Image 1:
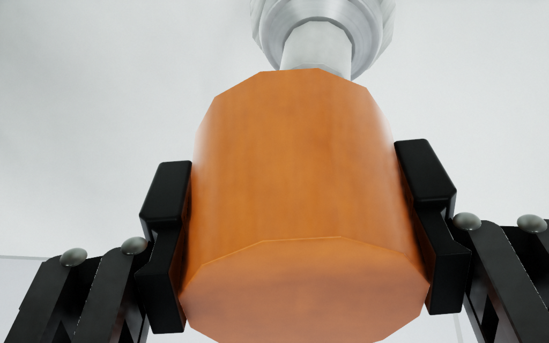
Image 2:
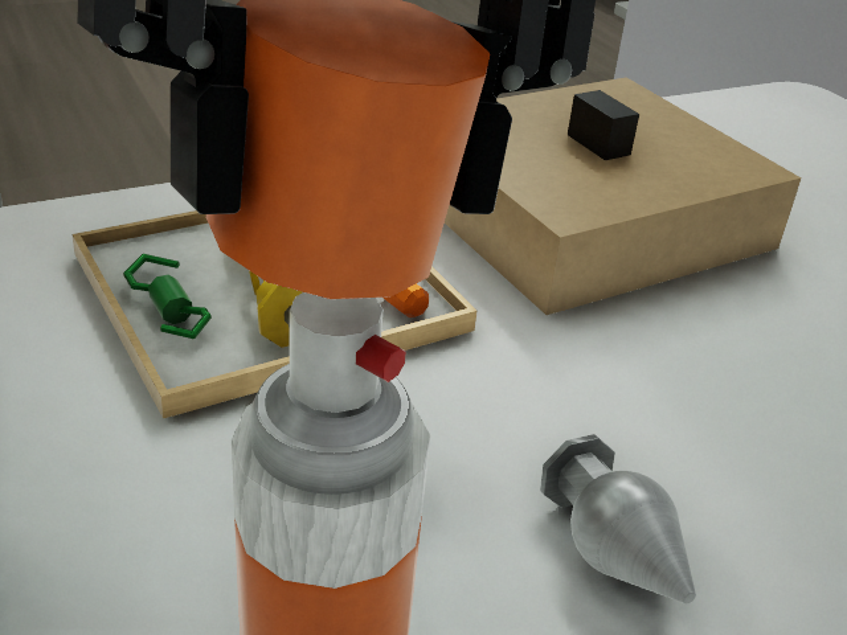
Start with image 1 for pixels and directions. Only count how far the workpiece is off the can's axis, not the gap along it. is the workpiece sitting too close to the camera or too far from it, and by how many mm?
too far from the camera, 1.0 mm
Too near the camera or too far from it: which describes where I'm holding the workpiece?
Too far from it.
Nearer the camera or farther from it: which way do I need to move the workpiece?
Nearer the camera.
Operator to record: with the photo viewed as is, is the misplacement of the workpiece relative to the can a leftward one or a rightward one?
Leftward
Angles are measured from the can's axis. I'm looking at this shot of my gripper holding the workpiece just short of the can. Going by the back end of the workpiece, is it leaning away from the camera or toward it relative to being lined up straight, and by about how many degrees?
Away from the camera, 2°
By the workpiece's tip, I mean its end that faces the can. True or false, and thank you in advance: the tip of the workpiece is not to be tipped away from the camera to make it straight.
False
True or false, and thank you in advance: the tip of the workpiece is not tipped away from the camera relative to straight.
True
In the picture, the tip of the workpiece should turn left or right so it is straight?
right
